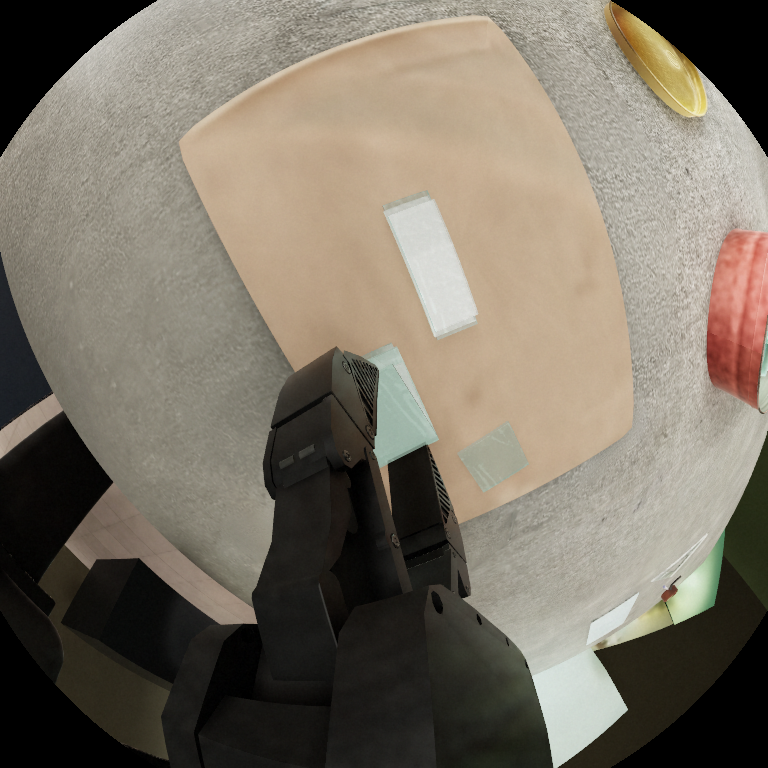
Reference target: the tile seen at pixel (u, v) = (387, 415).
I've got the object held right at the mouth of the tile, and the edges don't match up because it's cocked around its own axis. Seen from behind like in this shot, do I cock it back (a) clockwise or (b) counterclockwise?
a
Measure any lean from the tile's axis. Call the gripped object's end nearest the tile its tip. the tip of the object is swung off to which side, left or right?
right
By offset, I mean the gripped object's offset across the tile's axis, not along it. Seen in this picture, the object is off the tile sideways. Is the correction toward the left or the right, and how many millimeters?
Toward the right, 3.3 mm
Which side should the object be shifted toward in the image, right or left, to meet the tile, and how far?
Right, 3.3 mm
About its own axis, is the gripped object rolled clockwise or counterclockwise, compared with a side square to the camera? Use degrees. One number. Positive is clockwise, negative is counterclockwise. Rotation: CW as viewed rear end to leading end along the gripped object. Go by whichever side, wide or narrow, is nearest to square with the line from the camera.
-29.7
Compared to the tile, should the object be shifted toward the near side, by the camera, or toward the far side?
Toward the far side, 5.4 mm.
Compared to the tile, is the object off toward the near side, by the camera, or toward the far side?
Toward the near side, 5.4 mm.
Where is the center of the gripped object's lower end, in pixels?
[382, 420]
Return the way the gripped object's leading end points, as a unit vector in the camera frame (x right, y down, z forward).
[-0.02, -0.38, 0.93]
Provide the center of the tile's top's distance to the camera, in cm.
19.2 cm
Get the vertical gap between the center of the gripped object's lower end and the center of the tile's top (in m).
0.0143 m
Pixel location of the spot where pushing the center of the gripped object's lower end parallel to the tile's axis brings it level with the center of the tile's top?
[381, 408]
